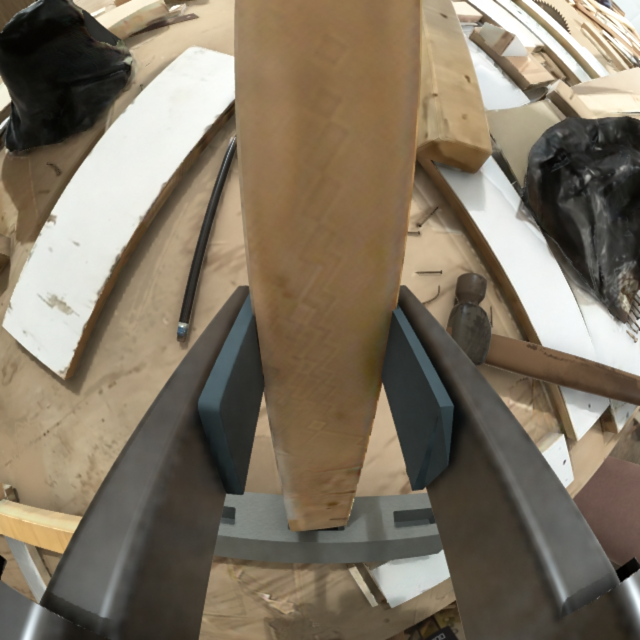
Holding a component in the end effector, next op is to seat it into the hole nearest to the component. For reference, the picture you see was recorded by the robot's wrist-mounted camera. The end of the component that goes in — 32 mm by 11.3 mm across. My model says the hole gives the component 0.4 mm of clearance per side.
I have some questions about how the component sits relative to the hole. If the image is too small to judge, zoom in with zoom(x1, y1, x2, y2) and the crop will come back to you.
zoom(220, 360, 410, 550)
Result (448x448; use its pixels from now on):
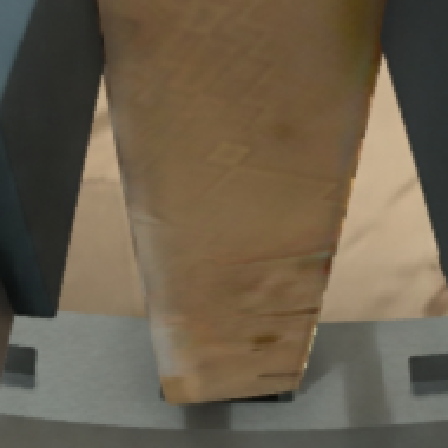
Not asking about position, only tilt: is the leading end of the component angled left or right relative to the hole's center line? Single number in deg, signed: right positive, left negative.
4
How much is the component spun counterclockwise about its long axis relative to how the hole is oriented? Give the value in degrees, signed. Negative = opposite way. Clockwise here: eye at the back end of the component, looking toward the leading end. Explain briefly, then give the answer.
Across its leading end, its midline runs from x=164, y=384 to x=296, y=369
Matched to the hole, that would run from x=164, y=378 to x=297, y=376
So it's rolled about 7° counterclockwise
Answer: 7
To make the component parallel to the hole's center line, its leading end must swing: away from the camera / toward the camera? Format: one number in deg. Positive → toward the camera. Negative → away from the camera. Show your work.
Leading end at x=230, y=378
50 mm back along its center line: x=231, y=299
If it were straight, that would be at x=256, y=273
The difference has a component of 29.4 px toward the camera
At about 4.36 px/mm, that's 29.4 / 4.36 = 6.7 mm
Its back end leans asin(6.7 / 50) = 8° that way, so its leading end points away from the camera
Answer: 8
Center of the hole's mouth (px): x=226, y=381
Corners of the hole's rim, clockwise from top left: x=160, y=357, x=290, y=360, x=293, y=402, x=158, y=400
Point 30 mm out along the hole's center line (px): x=239, y=327
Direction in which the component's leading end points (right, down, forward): [-0.01, 0.80, 0.59]
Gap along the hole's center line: 5.5 mm
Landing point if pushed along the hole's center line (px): x=228, y=386
